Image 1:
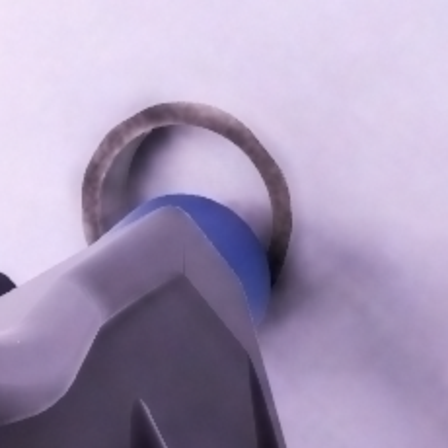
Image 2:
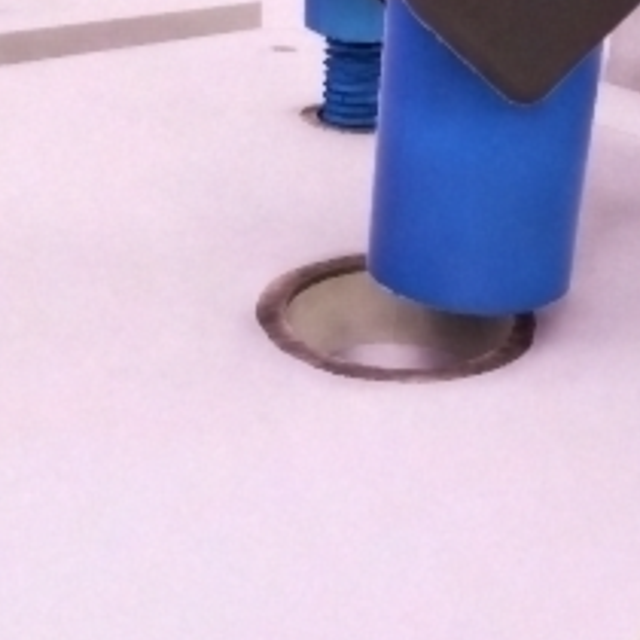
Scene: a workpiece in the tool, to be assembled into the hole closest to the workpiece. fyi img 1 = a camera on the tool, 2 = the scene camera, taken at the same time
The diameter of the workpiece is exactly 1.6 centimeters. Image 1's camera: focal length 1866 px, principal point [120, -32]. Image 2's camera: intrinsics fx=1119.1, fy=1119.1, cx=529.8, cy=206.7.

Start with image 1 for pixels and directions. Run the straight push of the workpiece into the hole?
No. Tilt the workpiece's tail end 3.4 deg left, pivoting on its leading end. Move the workpiece 1.5 mm left and 5.0 mm up in the image. Then push it straight in.
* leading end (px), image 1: [188, 275]
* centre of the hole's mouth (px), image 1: [184, 214]
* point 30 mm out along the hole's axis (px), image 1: [65, 297]
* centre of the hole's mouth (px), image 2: [400, 311]
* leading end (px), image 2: [468, 275]
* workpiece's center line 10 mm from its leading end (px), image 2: [482, 153]
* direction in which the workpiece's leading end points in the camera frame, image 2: [-0.12, 0.94, 0.31]
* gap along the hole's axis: 2.9 mm
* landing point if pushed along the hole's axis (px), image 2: [465, 308]
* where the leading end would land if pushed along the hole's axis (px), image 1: [198, 267]
